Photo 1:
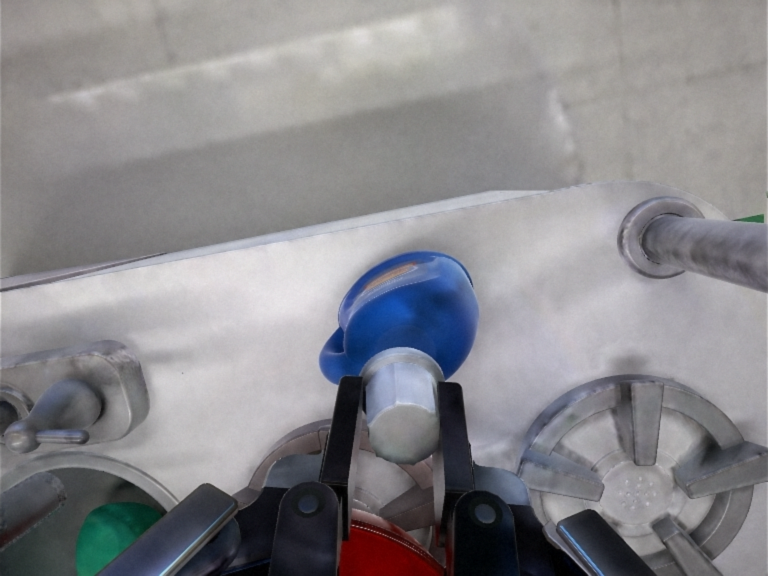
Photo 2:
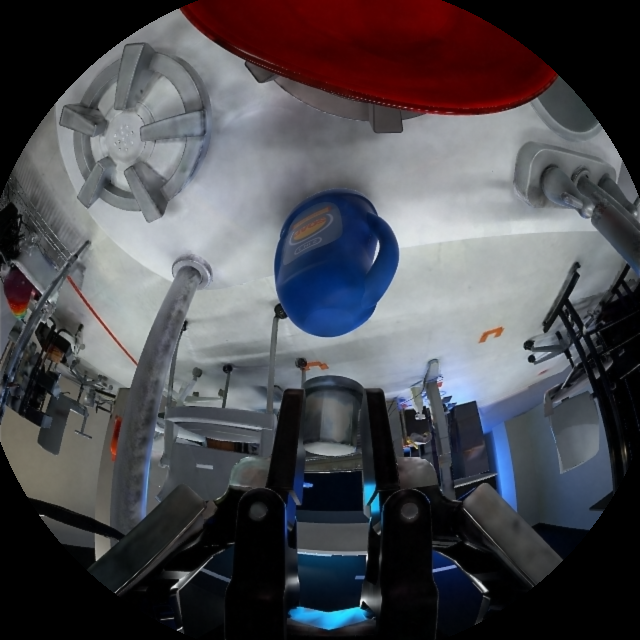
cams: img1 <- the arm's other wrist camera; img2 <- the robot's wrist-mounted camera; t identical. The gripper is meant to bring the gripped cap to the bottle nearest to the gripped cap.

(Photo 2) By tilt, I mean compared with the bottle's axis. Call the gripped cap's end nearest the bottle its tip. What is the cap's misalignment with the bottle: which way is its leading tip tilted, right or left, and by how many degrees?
Right, 5 degrees

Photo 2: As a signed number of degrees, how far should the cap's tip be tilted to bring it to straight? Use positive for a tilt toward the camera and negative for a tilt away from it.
+10°

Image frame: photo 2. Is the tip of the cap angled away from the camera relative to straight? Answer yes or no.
yes

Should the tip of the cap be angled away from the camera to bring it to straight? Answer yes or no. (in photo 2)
no

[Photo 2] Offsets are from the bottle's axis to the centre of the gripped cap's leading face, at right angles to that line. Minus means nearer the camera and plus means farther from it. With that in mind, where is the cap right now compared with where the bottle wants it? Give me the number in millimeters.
+1.6 mm

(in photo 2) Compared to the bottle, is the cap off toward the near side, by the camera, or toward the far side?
Toward the far side, 1.6 mm.

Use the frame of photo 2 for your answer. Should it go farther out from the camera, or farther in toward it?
Farther in toward the camera, 1.6 mm.
